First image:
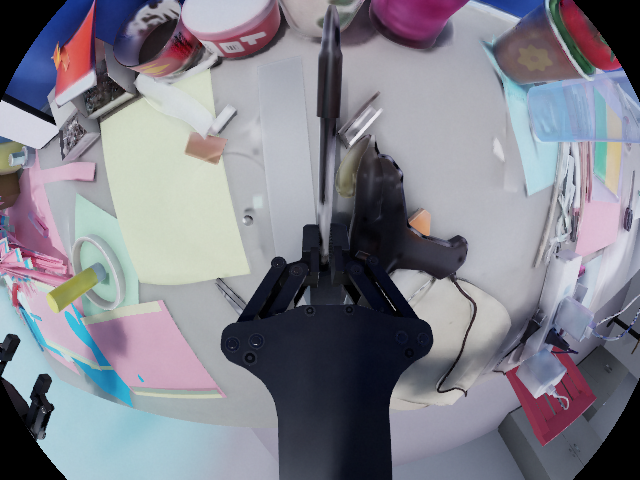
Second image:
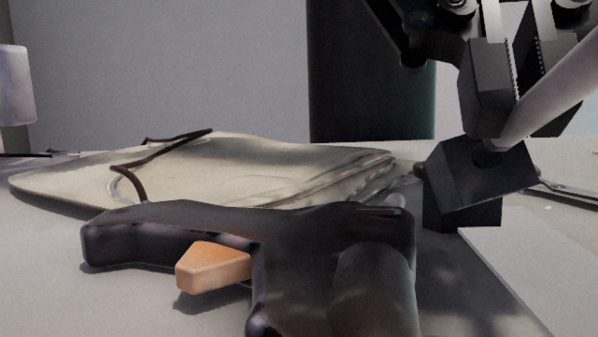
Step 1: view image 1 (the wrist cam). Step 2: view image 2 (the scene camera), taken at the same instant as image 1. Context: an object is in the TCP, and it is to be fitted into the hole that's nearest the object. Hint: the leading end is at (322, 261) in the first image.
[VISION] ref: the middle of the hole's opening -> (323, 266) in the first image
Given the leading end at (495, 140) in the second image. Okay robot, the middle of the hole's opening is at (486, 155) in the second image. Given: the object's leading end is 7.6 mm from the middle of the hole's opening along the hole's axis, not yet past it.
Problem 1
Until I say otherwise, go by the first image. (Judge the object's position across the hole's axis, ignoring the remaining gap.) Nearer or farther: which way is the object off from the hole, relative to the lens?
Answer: Nearer
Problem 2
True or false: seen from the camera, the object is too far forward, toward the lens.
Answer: True
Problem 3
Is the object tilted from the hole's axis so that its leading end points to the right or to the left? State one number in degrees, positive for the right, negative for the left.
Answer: 0
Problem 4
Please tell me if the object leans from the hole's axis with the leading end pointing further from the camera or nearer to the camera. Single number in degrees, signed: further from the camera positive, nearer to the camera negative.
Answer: 0
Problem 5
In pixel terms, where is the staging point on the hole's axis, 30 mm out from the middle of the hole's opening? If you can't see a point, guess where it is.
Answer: (324, 229)
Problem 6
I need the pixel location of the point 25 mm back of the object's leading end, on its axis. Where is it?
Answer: (323, 229)
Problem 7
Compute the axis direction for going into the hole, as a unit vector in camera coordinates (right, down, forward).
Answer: [-0.02, 0.79, 0.62]
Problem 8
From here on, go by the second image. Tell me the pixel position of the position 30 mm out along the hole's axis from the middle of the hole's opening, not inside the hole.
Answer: (519, 131)
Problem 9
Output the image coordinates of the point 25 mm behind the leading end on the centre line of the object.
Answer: (525, 117)
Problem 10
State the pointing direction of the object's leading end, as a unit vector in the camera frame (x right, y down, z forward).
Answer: [0.14, 0.15, 0.98]
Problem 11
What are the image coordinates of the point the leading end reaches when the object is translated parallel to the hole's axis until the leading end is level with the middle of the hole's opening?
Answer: (488, 146)
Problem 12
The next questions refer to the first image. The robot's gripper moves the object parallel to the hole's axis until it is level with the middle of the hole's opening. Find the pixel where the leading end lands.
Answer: (322, 270)
